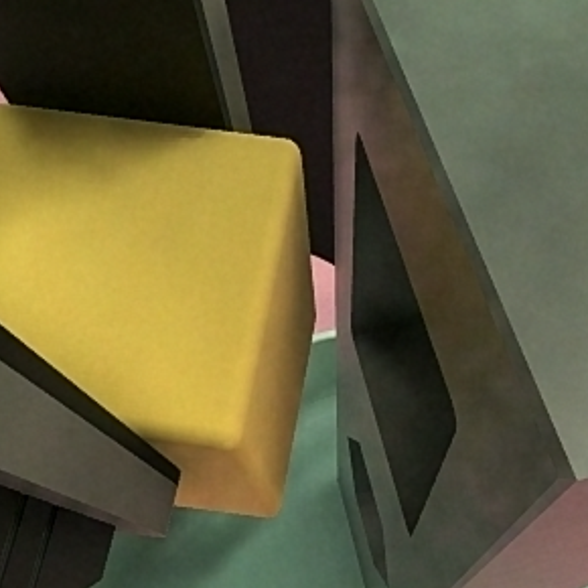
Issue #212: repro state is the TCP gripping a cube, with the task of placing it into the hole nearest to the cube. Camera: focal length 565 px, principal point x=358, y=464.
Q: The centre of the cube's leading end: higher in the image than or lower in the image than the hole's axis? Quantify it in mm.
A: Higher, 2.4 mm
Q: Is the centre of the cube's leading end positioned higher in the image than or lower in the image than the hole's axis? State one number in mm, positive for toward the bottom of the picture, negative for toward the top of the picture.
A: -2.4
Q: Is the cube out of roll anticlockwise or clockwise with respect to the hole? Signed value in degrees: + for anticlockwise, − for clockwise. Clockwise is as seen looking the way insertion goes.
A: -6.6
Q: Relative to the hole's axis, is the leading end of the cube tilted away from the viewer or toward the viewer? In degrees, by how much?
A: Toward, 12.2°
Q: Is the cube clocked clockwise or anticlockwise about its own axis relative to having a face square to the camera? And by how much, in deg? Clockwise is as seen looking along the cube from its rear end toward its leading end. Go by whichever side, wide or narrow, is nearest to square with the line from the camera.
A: Anticlockwise, 25.4°
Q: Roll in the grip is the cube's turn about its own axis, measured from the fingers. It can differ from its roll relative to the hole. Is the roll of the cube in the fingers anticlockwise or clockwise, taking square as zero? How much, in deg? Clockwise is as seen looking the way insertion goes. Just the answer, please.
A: Anticlockwise, 1.2°
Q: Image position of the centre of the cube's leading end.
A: x=290, y=361
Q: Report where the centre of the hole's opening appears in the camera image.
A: x=387, y=363
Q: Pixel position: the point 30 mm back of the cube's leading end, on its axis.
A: x=39, y=324
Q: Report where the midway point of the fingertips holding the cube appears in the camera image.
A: x=105, y=299
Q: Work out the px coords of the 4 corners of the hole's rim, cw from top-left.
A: x=356, y=125, x=461, y=420, x=410, y=539, x=350, y=334
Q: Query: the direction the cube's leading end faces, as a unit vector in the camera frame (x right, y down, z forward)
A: [0.99, 0.15, -0.02]
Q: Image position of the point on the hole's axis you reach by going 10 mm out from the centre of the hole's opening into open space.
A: x=304, y=379
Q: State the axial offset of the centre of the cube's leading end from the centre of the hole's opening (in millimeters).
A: 11.2 mm
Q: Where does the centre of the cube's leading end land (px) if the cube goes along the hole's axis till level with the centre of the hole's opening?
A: x=383, y=343
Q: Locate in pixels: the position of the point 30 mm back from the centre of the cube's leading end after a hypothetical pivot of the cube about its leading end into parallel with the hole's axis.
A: x=22, y=413
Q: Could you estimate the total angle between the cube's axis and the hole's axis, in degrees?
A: 22.5°
